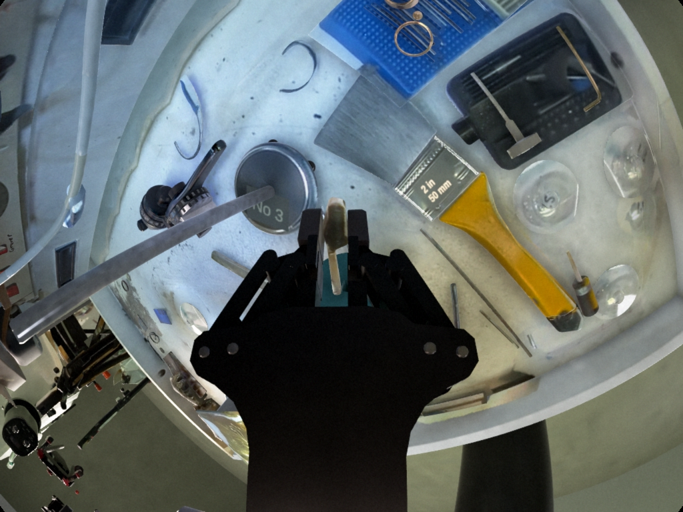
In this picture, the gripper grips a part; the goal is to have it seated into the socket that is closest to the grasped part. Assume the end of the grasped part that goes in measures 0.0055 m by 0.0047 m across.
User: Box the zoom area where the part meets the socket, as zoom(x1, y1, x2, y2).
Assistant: zoom(290, 240, 390, 340)
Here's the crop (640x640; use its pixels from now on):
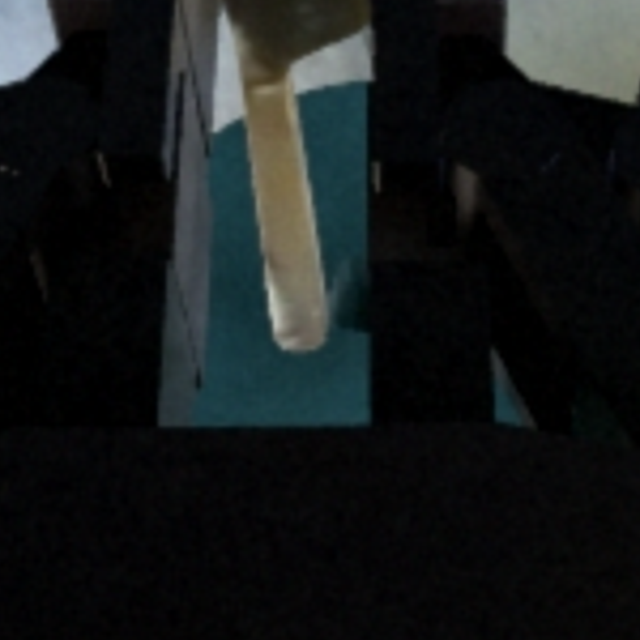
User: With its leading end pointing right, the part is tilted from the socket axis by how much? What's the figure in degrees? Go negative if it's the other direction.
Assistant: -5
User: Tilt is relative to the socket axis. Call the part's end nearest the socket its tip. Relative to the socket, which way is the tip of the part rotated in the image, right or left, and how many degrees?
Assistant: Left, 5 degrees
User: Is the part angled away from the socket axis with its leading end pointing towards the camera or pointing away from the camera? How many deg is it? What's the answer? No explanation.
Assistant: 3° towards
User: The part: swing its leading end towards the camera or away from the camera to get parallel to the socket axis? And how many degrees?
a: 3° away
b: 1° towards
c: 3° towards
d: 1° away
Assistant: a
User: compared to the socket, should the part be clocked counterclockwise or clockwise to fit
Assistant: clockwise
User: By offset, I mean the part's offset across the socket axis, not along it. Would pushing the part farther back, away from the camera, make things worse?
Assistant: No
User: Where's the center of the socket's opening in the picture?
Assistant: (367, 295)
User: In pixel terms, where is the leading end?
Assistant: (302, 330)
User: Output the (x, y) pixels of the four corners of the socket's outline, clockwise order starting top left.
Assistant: (343, 252), (415, 266), (392, 338), (318, 323)
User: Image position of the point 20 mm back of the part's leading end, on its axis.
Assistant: (283, 194)
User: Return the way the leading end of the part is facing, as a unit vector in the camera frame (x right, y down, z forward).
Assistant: [0.07, 0.66, 0.75]
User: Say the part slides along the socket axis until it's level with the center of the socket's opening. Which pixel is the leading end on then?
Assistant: (302, 332)
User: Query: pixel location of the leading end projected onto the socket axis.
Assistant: (367, 292)
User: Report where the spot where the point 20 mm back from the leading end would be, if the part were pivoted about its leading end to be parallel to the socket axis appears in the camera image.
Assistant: (265, 208)
